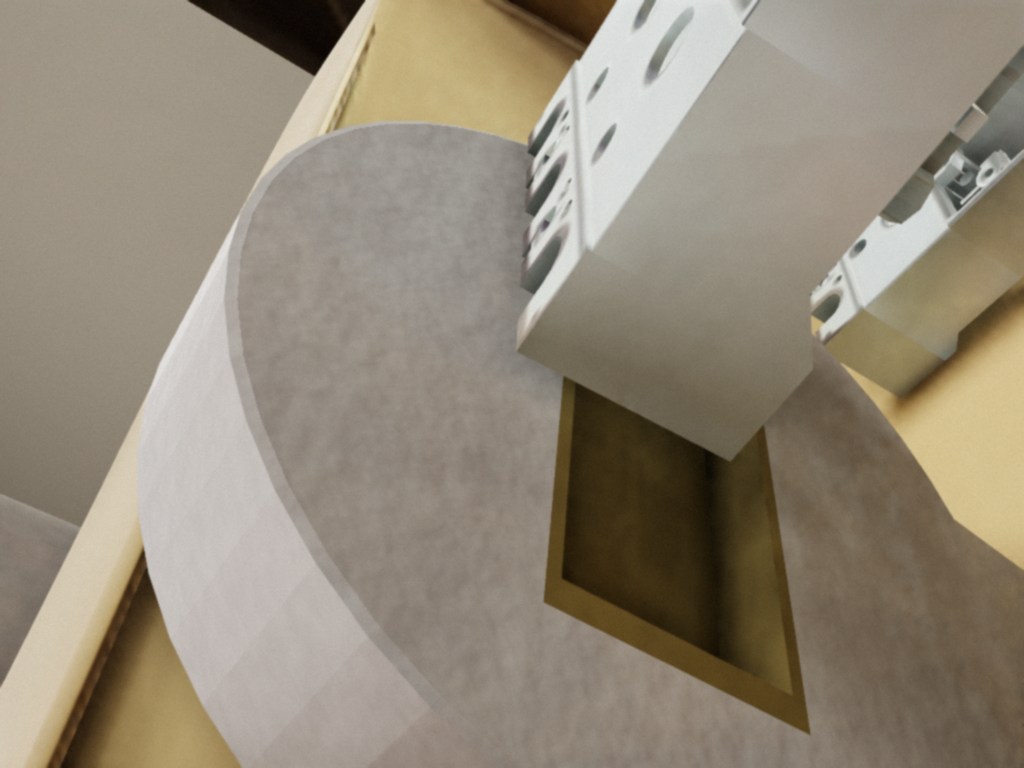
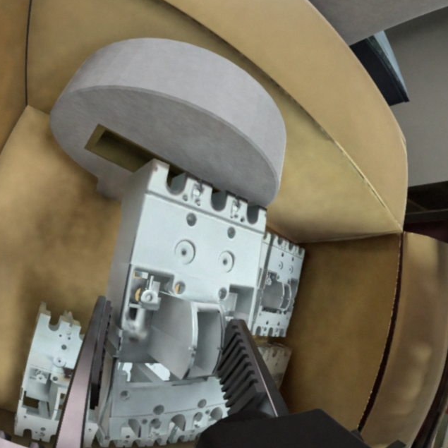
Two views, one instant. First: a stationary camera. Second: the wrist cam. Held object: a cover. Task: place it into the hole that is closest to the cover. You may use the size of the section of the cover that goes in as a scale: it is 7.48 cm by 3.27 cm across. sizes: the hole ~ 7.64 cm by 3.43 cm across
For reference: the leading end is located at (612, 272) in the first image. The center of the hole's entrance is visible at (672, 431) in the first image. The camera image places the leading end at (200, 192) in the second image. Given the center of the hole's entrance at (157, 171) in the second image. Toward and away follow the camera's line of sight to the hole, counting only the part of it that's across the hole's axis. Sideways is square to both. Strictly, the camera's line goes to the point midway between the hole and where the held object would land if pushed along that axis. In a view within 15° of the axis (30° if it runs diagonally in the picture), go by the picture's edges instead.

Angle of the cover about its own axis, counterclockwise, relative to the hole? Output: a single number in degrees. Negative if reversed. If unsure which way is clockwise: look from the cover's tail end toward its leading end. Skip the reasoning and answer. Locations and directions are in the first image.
1

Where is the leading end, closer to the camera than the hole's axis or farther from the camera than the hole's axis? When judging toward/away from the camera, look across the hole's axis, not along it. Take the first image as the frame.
Farther

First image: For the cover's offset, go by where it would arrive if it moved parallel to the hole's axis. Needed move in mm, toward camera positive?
15.1 mm

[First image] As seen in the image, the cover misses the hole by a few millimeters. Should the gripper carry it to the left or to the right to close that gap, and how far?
To the right, 22.9 mm

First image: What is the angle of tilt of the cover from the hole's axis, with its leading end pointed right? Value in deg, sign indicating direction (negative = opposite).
4

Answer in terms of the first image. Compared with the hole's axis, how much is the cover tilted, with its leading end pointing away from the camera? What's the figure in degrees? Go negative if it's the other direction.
-4

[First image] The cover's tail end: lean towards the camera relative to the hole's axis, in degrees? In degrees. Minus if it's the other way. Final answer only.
-4
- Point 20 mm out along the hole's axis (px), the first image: (762, 341)
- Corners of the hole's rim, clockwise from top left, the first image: (585, 241), (742, 337), (792, 695), (561, 578)
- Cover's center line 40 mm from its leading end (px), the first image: (771, 53)
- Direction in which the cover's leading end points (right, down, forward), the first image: [-0.50, 0.71, 0.49]
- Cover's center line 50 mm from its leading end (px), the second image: (184, 283)
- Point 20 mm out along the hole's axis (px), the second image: (145, 203)
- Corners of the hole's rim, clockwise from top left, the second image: (105, 129), (225, 194), (192, 201), (91, 150)
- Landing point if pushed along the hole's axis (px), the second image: (203, 184)
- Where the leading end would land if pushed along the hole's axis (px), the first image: (593, 295)
